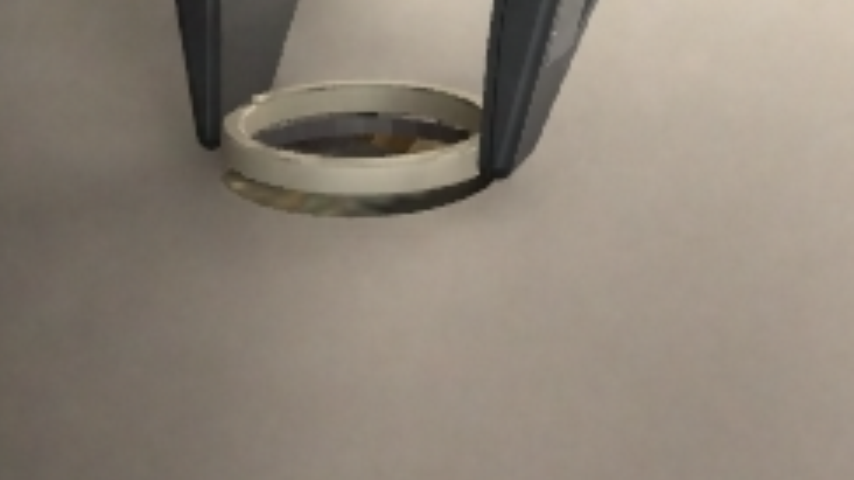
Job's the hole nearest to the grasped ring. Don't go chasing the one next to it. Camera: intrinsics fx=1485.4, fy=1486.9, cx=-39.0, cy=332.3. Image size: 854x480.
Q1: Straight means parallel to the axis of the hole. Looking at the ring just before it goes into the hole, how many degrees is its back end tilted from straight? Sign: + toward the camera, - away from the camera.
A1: -2°
